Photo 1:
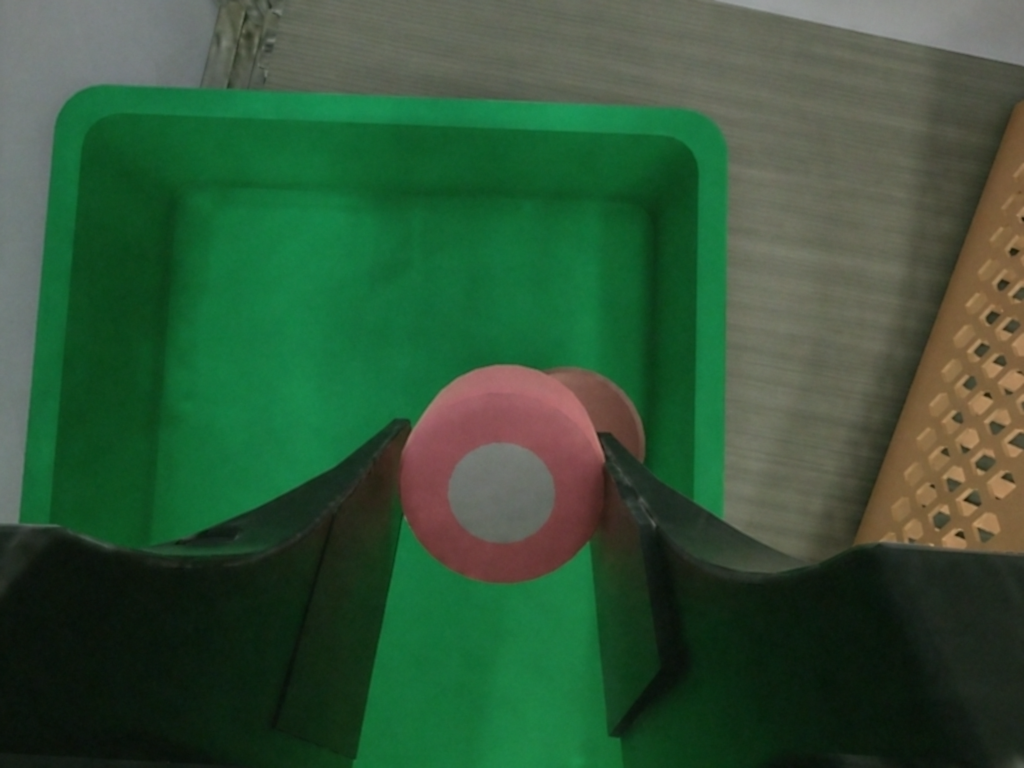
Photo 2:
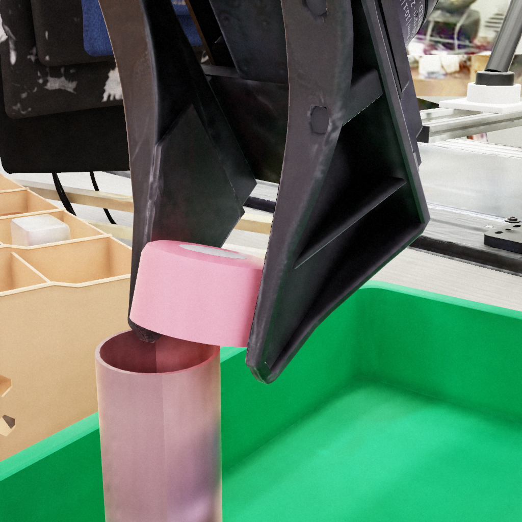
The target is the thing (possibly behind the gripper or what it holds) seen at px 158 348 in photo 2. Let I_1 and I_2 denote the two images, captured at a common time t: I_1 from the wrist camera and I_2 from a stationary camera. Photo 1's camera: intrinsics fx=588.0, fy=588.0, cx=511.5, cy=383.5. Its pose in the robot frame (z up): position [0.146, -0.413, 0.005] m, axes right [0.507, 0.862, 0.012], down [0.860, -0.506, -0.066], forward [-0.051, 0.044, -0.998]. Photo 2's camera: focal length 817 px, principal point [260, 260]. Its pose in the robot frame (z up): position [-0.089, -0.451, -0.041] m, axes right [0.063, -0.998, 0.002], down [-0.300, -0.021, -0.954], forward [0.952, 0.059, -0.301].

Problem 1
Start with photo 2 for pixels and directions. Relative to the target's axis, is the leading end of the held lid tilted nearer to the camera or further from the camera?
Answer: Nearer
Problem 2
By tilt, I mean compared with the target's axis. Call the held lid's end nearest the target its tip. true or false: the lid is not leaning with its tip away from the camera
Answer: true
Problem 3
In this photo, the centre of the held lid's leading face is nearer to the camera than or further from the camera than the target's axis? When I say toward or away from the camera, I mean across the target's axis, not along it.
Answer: Nearer
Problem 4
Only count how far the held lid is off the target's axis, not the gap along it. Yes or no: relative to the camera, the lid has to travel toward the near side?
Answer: No
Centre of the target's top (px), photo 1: [567, 444]
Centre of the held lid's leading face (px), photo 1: [506, 453]
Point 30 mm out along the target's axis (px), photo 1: [582, 450]
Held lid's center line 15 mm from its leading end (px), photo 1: [503, 476]
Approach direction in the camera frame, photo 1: [-0.01, 0.07, 1.00]
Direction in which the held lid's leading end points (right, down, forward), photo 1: [0.03, -0.21, 0.98]
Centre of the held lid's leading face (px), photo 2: [198, 328]
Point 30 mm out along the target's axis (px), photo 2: [154, 262]
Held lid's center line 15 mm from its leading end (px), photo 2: [207, 282]
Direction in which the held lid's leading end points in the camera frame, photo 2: [-0.19, 0.98, 0.09]
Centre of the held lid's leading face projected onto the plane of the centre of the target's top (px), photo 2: [199, 357]
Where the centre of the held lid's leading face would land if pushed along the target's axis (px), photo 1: [506, 451]
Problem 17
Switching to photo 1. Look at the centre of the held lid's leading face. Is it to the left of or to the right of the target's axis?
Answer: Left
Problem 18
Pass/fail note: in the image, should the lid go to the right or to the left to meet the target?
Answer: To the right
